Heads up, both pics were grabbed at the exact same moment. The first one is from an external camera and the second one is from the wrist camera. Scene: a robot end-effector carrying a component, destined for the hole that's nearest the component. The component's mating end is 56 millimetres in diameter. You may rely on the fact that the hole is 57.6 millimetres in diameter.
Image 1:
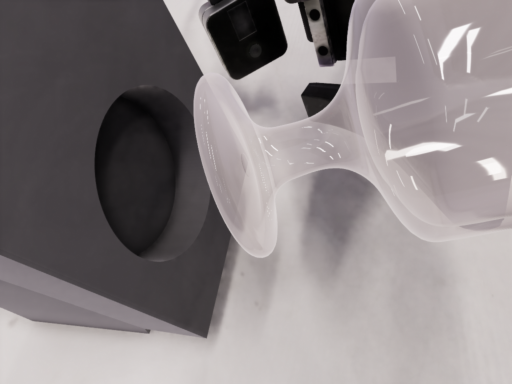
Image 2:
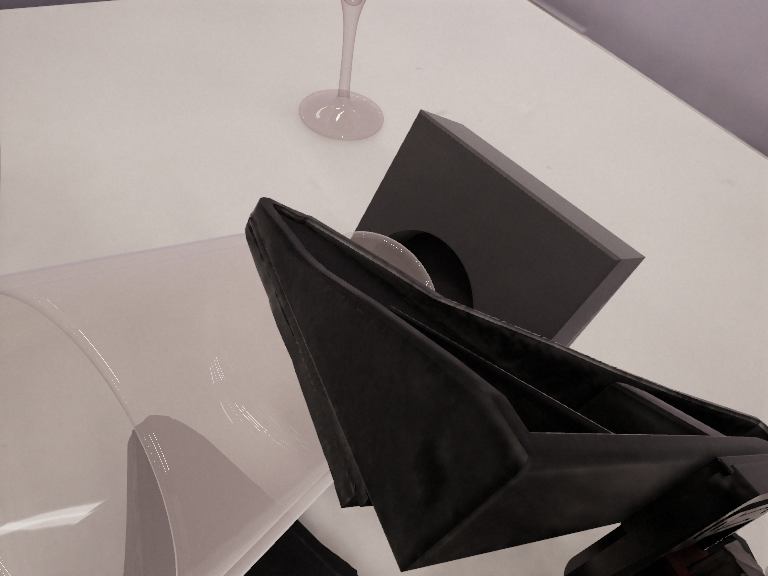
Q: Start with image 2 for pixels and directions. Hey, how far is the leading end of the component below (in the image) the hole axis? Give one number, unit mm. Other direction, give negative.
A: 0
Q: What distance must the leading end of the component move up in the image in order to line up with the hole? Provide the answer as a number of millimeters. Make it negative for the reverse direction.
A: 0
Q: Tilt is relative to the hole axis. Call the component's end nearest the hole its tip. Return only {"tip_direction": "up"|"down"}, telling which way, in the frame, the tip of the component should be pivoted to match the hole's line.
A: {"tip_direction": "down"}
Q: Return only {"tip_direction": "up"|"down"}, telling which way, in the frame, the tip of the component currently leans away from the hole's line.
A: {"tip_direction": "up"}
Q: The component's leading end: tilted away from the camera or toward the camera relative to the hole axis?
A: Away
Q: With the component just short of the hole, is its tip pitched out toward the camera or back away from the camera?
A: Back away from the camera
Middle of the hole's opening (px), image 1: [167, 174]
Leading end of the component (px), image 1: [236, 167]
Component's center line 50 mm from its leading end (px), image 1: [407, 116]
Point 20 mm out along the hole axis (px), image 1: [220, 170]
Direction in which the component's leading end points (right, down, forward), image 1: [-0.94, 0.26, 0.23]
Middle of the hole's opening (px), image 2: [410, 301]
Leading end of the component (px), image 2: [368, 307]
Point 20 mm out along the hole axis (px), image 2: [378, 306]
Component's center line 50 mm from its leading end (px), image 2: [281, 353]
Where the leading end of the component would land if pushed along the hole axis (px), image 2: [410, 301]
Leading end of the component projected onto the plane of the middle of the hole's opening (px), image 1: [167, 173]
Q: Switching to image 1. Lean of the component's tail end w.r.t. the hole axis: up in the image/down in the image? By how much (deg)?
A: Up, 12 degrees
